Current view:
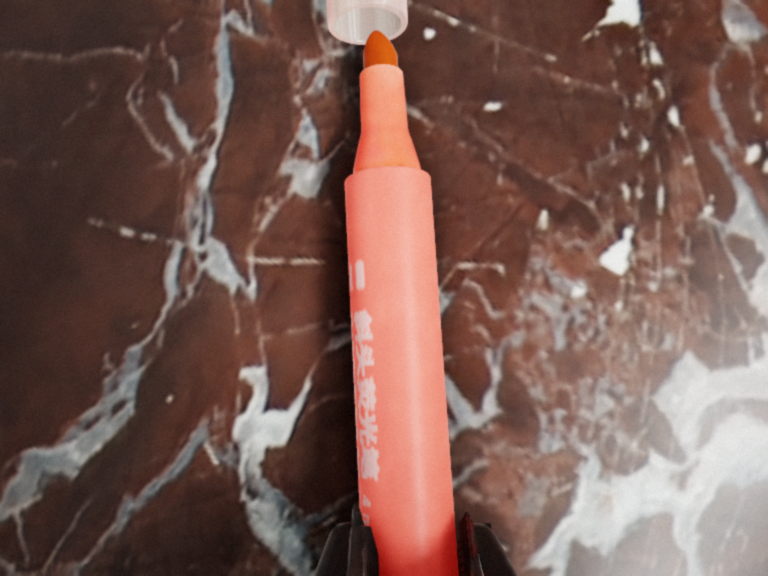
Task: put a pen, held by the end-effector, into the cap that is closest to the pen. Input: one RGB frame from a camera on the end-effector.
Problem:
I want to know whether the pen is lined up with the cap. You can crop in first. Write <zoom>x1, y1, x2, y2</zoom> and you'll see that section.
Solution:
<zoom>280, 0, 480, 200</zoom>
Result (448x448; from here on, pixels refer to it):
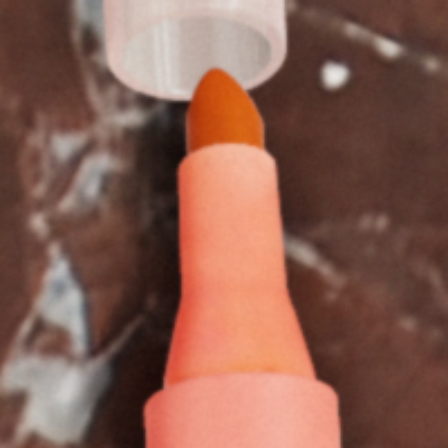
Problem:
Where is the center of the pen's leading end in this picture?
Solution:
(221, 83)
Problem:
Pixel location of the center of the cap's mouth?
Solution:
(196, 57)
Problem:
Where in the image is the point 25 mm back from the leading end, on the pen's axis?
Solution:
(239, 387)
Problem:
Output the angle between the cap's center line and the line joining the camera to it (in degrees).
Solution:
62°
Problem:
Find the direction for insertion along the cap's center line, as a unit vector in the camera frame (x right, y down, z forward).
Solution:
[-0.06, -0.99, 0.08]
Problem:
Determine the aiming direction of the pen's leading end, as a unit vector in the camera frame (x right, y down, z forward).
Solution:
[-0.06, -0.99, 0.13]
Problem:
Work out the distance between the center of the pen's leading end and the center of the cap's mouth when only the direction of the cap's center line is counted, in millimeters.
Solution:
2 mm
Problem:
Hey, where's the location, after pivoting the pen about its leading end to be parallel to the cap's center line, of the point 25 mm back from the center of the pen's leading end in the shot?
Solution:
(240, 392)
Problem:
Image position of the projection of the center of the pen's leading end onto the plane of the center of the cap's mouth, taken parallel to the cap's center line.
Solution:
(220, 54)
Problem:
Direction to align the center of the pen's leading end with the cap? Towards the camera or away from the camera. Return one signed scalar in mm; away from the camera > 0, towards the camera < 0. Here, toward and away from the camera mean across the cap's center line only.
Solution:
0
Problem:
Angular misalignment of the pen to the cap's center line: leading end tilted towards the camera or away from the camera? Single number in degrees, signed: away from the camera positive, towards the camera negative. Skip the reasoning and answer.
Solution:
3
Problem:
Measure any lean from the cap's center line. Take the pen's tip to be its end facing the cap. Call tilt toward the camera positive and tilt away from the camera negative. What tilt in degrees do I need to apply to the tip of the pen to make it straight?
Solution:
+3°
